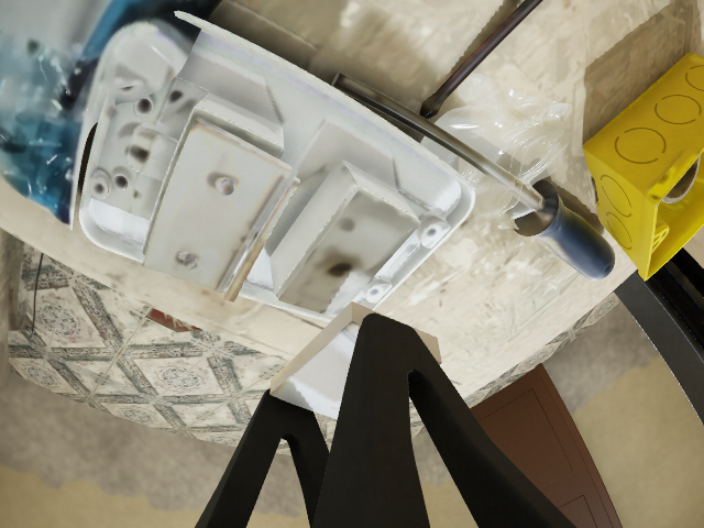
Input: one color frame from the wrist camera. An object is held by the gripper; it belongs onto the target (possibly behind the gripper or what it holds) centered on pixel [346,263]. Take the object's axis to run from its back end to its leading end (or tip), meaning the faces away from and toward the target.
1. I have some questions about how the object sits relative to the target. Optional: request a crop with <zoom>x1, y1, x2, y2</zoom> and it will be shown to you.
<zoom>60, 20, 470, 430</zoom>
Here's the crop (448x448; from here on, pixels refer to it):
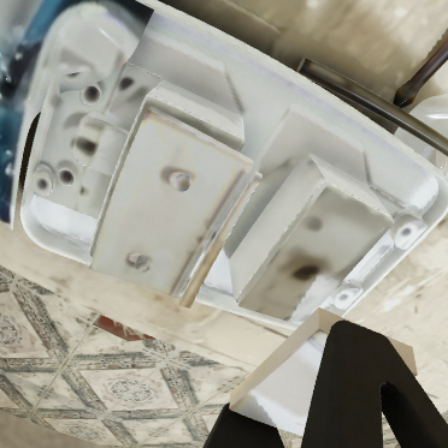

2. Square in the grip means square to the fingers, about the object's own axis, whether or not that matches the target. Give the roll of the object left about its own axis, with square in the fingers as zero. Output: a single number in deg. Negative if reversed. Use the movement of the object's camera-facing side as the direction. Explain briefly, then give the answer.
Across its leading end, its midline runs from [264, 358] to [356, 388]
Square in the fingers, that would run from [267, 355] to [353, 390]
So it's rolled about 6° left
So: 6

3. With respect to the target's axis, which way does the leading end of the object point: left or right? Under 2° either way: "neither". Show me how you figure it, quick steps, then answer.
Leading end at [313, 374]
10 mm back along its center line: [312, 409]
If it were straight, that would be at [321, 408]
The difference has a component of 8.6 px left
At about 4.14 px/mm, that's 8.6 / 4.14 = 2.1 mm
Its back end leans asin(2.1 / 10) = 12° that way, so its leading end points right
So: Right

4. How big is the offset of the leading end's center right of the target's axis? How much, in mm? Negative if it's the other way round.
-7.2

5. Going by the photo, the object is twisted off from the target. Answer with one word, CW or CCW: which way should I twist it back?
CW

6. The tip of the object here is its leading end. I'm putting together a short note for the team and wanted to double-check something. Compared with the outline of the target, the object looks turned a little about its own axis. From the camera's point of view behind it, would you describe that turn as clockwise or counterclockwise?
Counterclockwise

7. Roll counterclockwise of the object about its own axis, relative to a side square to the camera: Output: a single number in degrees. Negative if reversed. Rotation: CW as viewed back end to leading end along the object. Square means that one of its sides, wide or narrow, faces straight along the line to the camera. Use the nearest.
-31

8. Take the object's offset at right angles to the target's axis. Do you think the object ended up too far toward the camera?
No

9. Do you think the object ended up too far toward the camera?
No

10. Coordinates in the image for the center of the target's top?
[313, 265]

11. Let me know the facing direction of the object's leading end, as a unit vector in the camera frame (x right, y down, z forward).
[0.00, -0.67, 0.74]

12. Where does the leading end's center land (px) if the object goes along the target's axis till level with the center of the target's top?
[297, 306]

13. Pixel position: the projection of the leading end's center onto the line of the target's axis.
[334, 335]

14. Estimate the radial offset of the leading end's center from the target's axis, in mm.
16.2
